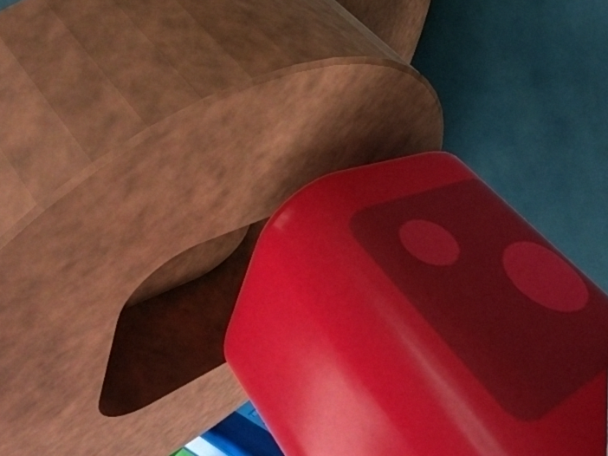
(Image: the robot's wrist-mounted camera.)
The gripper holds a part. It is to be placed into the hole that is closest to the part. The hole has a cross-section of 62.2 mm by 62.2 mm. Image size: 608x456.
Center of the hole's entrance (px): x=228, y=305
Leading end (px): x=340, y=249
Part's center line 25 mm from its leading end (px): x=403, y=324
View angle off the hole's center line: 66.6 degrees
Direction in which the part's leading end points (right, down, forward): [-0.62, -0.58, 0.53]
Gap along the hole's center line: 10 mm
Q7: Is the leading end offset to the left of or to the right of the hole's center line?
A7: Right
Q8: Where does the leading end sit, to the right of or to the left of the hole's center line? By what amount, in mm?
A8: 29 mm right
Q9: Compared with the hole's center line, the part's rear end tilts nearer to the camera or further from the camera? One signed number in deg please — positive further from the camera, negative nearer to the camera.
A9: -6.4
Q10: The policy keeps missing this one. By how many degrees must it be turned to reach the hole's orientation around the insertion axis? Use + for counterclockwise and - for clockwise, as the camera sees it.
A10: 2.0°
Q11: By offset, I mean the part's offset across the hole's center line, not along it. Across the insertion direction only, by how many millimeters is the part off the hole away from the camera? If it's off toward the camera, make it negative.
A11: -5 mm
